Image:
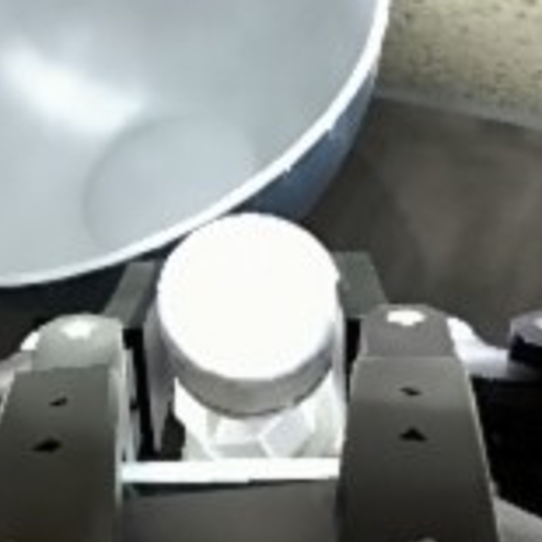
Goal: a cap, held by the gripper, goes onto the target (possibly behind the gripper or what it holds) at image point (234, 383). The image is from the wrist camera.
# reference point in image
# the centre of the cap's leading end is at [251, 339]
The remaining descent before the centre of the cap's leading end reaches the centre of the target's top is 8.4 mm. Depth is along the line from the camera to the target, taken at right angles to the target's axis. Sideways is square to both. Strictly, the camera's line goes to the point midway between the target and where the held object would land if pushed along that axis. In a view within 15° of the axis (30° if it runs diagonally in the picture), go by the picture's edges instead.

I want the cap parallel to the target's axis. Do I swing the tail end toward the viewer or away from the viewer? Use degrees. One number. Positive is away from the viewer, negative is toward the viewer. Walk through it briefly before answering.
Lower end at [251, 339]
20 mm back along its center line: [247, 301]
If it were straight, that would be at [223, 285]
The difference has a component of 23.9 px toward the viewer
At about 5.11 px/mm, that's 23.9 / 5.11 = 4.7 mm
Its tail end leans asin(4.7 / 20) = 14° that way, so its lower end points away from the viewer
Answer: 14
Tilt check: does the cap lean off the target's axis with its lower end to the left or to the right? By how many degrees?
6° left
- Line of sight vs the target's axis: 28°
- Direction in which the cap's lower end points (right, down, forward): [0.01, 0.36, 0.93]
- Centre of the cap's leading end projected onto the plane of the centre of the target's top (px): [262, 358]
